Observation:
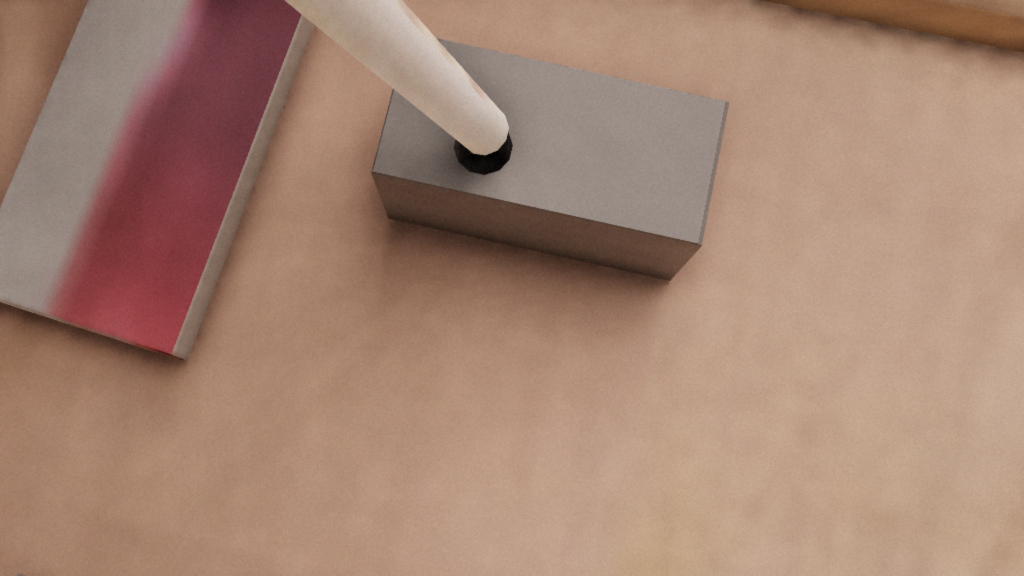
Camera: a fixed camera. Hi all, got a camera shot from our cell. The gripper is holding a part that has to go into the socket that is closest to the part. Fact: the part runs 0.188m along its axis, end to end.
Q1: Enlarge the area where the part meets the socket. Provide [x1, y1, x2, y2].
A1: [400, 70, 550, 220]
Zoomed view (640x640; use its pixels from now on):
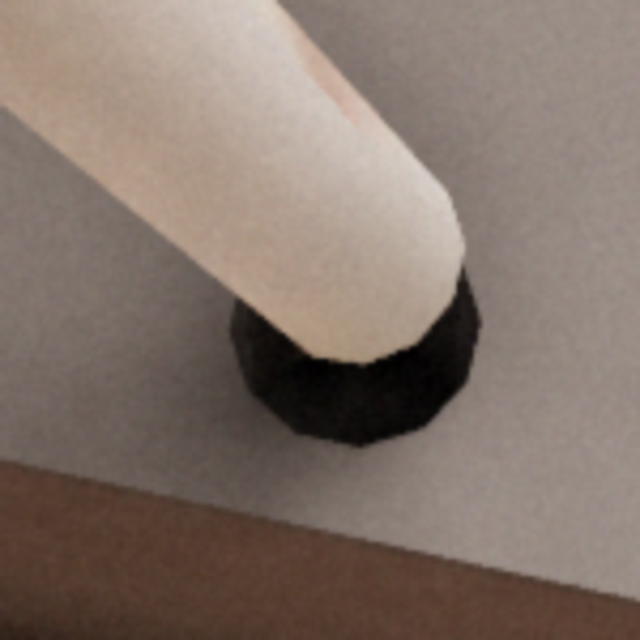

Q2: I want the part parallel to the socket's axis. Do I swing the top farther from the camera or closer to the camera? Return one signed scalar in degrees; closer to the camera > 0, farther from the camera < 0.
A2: -0.4

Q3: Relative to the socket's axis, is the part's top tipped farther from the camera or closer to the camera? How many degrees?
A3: 0.4° closer

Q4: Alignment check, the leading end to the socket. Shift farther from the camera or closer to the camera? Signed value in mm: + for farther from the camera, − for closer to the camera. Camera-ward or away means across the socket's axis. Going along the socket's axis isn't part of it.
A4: -0.4
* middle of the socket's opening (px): (355, 325)
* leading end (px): (361, 259)
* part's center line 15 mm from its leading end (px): (229, 134)
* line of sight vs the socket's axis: 18.3°

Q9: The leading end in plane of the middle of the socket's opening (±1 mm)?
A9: no
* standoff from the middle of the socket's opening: 6.9 mm
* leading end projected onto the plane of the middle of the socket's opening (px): (362, 315)
